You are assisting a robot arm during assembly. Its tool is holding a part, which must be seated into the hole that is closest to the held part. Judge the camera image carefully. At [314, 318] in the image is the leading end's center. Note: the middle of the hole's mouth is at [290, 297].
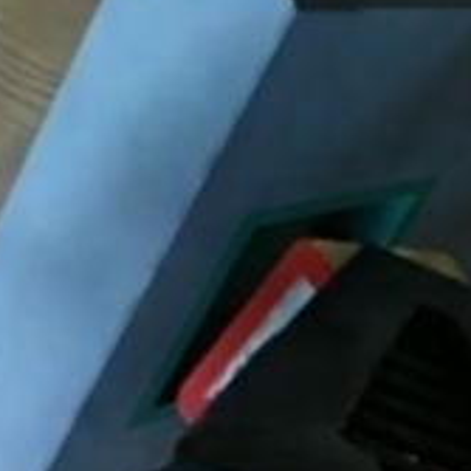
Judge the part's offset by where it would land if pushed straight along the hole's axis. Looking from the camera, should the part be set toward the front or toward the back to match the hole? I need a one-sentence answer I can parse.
It should be set toward the back.

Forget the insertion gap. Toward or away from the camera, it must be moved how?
Away from the camera

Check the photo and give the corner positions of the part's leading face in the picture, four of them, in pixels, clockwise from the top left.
[301, 230], [444, 248], [325, 393], [171, 396]

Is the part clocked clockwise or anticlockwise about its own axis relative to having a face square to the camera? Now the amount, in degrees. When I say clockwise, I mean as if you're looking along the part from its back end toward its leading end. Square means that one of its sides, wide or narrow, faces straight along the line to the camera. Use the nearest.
31.1 degrees anticlockwise

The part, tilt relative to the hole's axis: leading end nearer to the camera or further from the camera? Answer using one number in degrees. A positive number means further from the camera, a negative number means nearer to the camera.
5.8

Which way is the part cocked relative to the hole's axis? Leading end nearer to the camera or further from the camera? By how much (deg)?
5.8 degrees further

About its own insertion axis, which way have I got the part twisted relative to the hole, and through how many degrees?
Clockwise, through 10.2 degrees.

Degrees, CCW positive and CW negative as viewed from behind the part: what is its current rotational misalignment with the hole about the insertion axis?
-10.2°

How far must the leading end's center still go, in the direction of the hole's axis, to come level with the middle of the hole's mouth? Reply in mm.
12 mm

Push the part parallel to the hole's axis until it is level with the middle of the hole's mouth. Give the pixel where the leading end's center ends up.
[261, 258]

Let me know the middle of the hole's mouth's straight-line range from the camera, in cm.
21.0 cm

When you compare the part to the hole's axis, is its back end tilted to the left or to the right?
Left
